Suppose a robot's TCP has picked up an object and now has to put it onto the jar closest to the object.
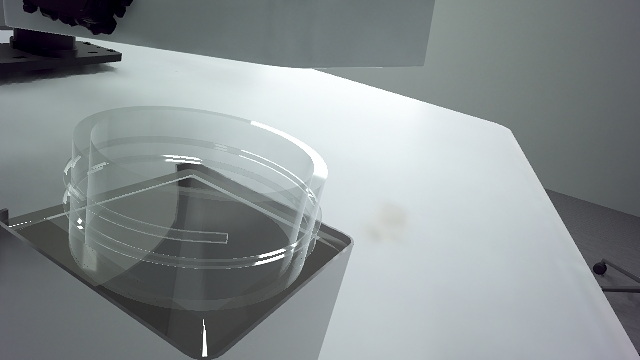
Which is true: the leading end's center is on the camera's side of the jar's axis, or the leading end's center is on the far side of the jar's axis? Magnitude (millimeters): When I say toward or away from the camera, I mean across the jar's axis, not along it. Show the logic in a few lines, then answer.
Leading end at (242, 48), jar at (210, 144)
Gap along the axis ≈ 21.3 mm
Pushed straight on, it lands at (225, 148)
Its miss has a component of 1.1 px towards the camera
Scale that way ≈ 1.59 px/mm
Offset = 1.1 / 1.59 = 0.7 mm
Answer: 0.7 mm to the camera's side

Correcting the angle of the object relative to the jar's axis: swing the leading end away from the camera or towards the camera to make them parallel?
away

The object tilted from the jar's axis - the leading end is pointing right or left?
right

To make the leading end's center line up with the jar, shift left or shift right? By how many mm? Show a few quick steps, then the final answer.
Leading end at (242, 48), jar at (210, 144)
Gap along the axis ≈ 21.3 mm
Pushed straight on, it lands at (225, 148)
Its miss has a component of 15.4 px right
Scale that way ≈ 4.78 px/mm
Offset = 15.4 / 4.78 = 3.2 mm
Answer: 3.2 mm left
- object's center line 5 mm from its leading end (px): (244, 22)
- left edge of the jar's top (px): (78, 121)
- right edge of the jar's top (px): (326, 165)
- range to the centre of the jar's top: 10.0 cm
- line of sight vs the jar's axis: 70 deg
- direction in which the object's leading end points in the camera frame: [-0.11, 0.95, 0.30]
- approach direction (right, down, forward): [-0.24, 0.90, 0.36]
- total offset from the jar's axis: 3.3 mm
